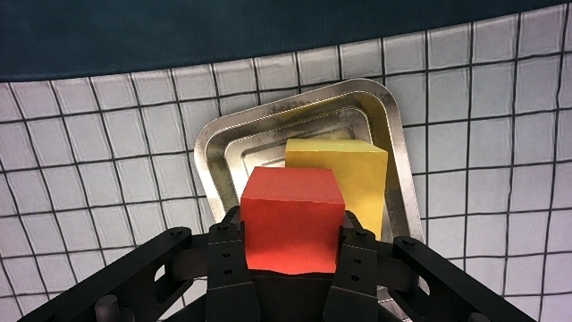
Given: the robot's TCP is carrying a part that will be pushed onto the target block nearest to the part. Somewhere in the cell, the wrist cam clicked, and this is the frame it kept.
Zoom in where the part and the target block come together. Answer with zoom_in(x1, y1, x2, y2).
zoom_in(160, 12, 470, 322)
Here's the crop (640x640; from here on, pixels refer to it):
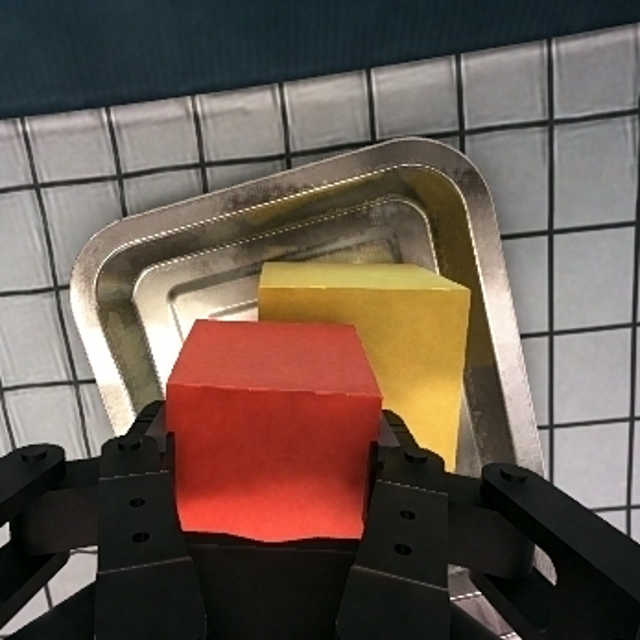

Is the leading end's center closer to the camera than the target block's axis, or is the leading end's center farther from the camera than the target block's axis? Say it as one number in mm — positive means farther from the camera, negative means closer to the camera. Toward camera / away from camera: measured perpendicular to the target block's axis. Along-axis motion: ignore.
-6.5

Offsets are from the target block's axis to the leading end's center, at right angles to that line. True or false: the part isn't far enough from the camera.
True

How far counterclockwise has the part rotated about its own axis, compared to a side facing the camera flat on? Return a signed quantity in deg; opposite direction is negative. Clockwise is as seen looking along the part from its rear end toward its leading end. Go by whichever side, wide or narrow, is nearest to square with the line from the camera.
-1

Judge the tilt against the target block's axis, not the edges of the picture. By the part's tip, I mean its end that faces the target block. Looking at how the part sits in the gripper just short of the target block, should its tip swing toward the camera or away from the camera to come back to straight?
Its tip should swing 6° away from the camera.

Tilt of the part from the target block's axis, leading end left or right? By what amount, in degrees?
right, 1 deg

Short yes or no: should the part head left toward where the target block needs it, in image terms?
No
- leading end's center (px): (272, 391)
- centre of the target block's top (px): (359, 388)
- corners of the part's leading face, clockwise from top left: (195, 317), (355, 323), (343, 458), (197, 452)
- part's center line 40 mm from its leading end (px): (270, 463)
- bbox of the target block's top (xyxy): [255, 285, 472, 485]
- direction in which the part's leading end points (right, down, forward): [0.03, -0.31, 0.95]
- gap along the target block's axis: 4.3 mm
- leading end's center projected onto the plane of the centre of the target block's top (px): (272, 386)
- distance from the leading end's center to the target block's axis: 29.0 mm
